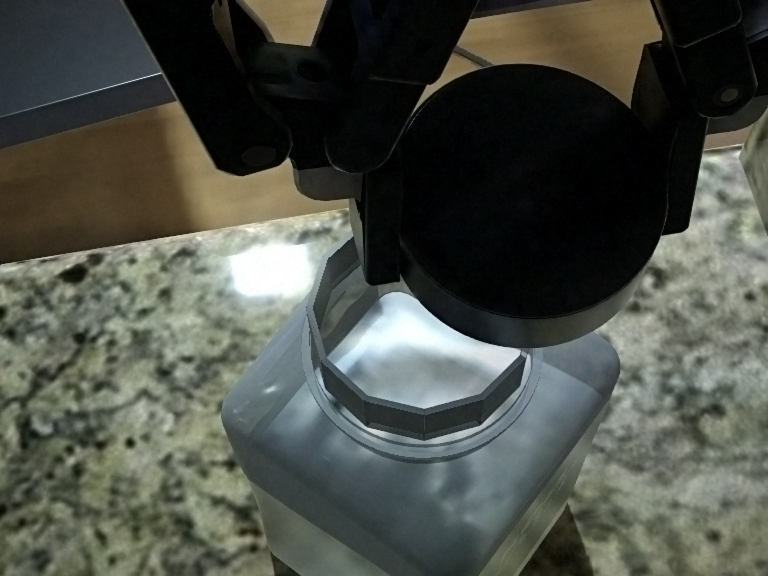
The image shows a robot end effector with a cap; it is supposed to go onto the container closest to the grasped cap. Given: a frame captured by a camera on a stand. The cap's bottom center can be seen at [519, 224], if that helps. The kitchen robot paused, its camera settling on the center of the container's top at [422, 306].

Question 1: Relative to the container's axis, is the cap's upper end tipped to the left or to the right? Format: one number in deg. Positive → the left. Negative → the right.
-2
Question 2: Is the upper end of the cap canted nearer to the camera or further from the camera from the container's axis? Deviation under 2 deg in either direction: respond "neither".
nearer
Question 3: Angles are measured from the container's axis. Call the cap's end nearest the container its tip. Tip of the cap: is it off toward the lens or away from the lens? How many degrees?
Away from the lens, 4°
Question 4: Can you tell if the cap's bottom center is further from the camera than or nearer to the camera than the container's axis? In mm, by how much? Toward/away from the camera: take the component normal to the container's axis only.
further, 15.2 mm
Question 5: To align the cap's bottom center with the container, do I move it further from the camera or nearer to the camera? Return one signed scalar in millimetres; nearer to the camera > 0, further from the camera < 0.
15.2
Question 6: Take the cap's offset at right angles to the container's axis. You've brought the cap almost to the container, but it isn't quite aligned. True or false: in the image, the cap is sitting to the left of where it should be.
False
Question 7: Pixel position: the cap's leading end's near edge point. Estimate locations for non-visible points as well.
[509, 348]
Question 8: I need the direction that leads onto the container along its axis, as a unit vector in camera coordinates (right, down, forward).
[0.02, 0.44, 0.90]
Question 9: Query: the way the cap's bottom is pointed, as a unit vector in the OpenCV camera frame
[0.00, 0.37, 0.93]
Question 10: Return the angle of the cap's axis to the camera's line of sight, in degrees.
25 deg
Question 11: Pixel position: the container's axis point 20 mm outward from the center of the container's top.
[423, 263]
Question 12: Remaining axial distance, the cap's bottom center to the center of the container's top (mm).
12.2 mm
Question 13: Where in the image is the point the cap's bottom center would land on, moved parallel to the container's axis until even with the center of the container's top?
[515, 251]
